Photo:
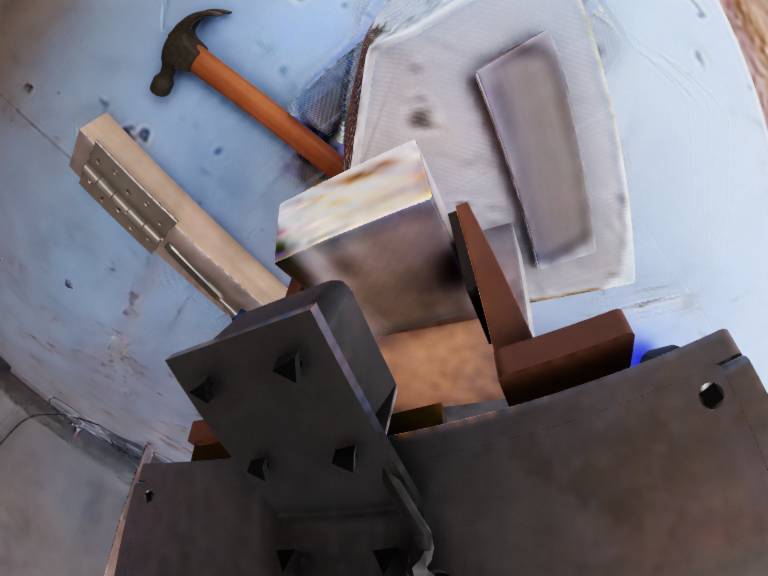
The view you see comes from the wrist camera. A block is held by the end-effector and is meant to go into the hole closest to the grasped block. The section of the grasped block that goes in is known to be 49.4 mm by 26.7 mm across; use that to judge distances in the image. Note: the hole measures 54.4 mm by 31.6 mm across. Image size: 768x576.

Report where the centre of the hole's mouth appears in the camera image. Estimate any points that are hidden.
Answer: (426, 302)
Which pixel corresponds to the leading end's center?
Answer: (418, 300)
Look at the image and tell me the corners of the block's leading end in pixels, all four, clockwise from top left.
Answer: (364, 292), (465, 257), (481, 310), (369, 344)
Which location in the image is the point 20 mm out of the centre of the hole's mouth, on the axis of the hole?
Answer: (408, 269)
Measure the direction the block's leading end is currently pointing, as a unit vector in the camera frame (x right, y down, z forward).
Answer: [0.40, 0.47, 0.79]
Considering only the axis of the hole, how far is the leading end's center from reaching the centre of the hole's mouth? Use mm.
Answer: 4.5 mm
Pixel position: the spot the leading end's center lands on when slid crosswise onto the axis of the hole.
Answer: (422, 295)
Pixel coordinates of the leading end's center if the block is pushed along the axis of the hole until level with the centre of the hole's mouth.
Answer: (422, 307)
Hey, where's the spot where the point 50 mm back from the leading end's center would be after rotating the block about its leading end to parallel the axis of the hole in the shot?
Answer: (363, 204)
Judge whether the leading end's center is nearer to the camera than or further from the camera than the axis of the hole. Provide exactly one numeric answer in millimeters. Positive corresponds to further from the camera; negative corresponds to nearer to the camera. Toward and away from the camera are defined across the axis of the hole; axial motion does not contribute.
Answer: -1.7
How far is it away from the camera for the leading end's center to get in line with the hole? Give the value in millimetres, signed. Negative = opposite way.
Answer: +1.7
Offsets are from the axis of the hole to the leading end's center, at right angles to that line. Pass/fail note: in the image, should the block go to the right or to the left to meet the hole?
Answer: To the right
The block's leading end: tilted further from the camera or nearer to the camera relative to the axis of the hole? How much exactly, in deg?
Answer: further, 18°
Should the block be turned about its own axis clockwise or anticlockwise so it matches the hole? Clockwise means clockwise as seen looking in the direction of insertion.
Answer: clockwise
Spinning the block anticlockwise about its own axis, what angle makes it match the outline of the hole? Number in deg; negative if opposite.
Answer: -9
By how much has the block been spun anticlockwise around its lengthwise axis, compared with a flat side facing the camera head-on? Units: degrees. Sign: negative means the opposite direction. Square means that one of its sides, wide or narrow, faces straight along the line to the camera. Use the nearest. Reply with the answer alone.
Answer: -22
